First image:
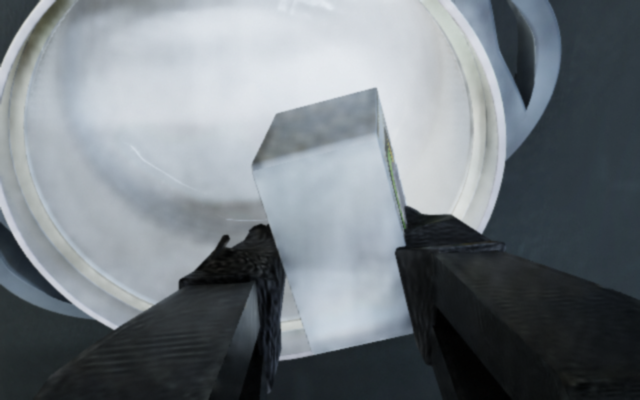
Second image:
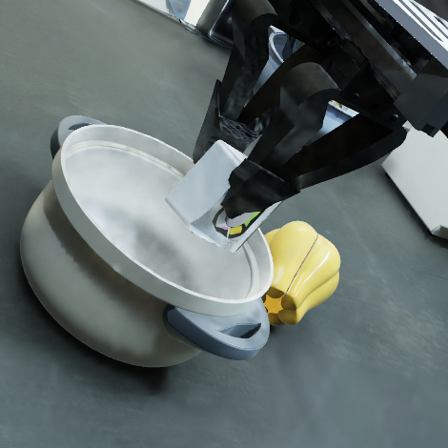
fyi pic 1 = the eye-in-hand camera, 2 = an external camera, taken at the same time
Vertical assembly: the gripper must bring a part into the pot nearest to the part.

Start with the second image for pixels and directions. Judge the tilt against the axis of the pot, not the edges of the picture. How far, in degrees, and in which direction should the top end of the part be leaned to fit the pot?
5° to the left

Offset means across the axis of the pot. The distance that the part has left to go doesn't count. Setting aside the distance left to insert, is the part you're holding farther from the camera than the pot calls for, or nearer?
Nearer

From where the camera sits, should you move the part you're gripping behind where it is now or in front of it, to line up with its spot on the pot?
Behind

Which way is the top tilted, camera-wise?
Away from the camera.

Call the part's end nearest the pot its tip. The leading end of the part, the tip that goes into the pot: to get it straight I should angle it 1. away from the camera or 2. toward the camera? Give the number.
1

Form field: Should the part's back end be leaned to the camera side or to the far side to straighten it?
The back end should be leaned 15° to the camera side.

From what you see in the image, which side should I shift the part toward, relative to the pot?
The left

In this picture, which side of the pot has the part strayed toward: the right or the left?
It has strayed toward the right.

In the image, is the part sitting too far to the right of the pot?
Yes
